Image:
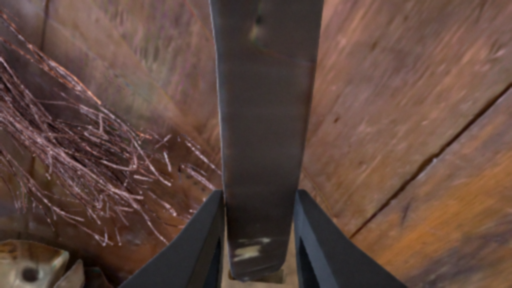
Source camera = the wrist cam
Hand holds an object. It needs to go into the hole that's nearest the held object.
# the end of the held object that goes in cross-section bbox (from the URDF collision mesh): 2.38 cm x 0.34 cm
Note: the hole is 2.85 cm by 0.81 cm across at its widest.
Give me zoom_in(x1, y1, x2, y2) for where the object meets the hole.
zoom_in(140, 78, 350, 288)
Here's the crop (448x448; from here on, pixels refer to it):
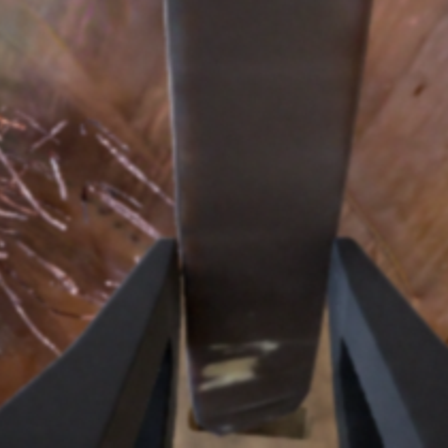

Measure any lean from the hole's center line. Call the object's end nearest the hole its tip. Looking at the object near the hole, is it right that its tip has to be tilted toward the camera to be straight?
Yes
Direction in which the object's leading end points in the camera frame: [-0.01, 0.74, 0.67]

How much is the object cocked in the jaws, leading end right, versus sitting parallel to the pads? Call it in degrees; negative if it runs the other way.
-1

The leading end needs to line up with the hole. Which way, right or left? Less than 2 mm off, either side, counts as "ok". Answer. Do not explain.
ok

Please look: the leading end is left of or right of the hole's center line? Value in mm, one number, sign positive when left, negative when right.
0.1

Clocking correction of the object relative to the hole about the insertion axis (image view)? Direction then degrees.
CW 21 deg
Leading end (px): [250, 423]
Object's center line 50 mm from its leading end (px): [255, 265]
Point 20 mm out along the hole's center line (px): [252, 363]

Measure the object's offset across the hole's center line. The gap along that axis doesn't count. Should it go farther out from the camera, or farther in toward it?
Farther out from the camera, 12.9 mm.

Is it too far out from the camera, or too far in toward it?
Too far in toward the camera, 12.9 mm.
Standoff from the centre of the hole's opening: 18.7 mm
